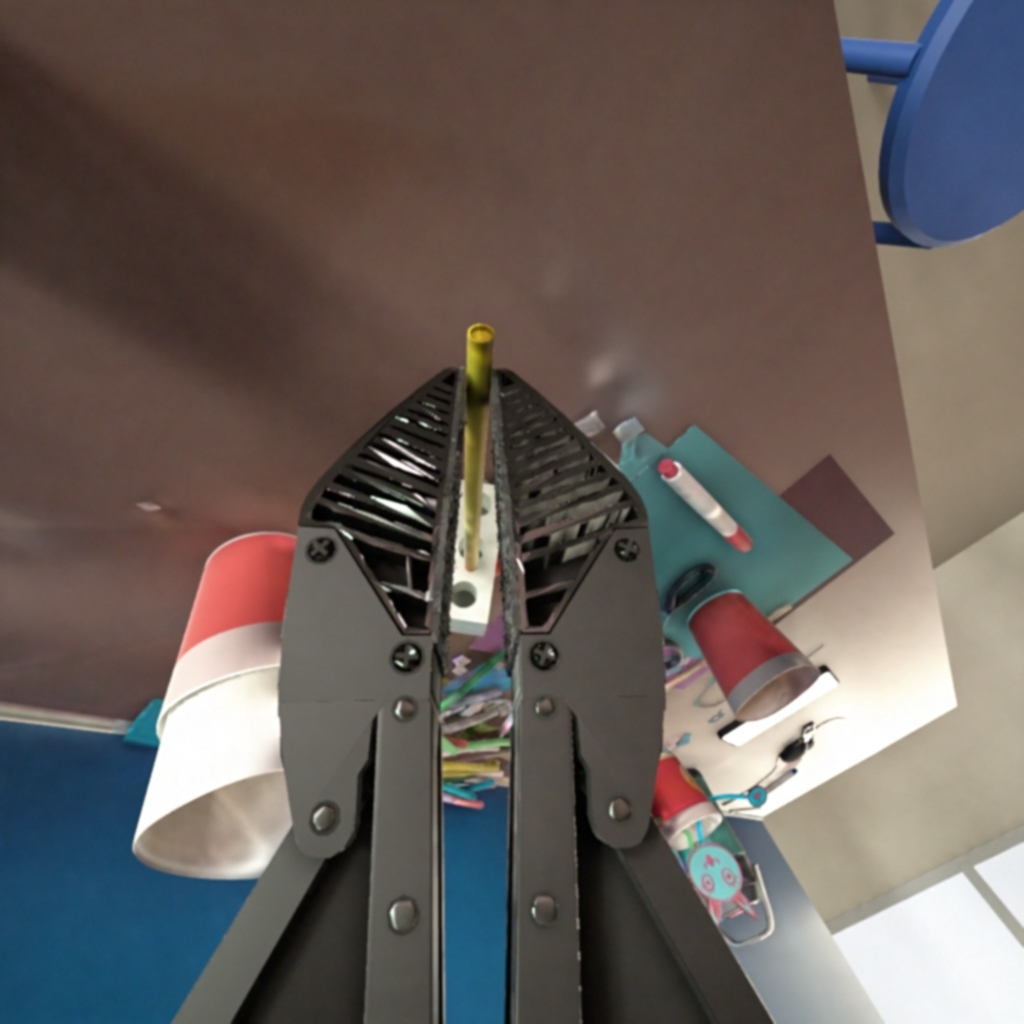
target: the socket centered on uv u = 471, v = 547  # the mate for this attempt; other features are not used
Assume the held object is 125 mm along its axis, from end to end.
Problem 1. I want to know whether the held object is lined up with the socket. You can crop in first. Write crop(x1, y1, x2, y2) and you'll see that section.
crop(430, 530, 530, 630)
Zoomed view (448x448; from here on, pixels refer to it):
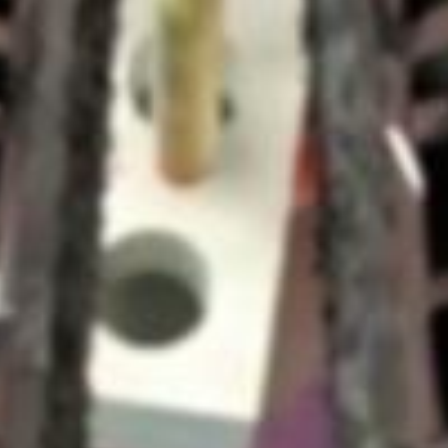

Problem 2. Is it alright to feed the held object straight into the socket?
No. Swing the held object's back end 7 degrees to the near side, pivoting on its leading end. Shift the held object 8.2 mm to the far side. Then push it straight in.
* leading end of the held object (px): (183, 160)
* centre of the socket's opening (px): (186, 78)
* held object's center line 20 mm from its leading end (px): (188, 67)
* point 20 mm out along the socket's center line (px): (193, 7)
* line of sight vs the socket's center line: 18 degrees
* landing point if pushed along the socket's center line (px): (183, 162)
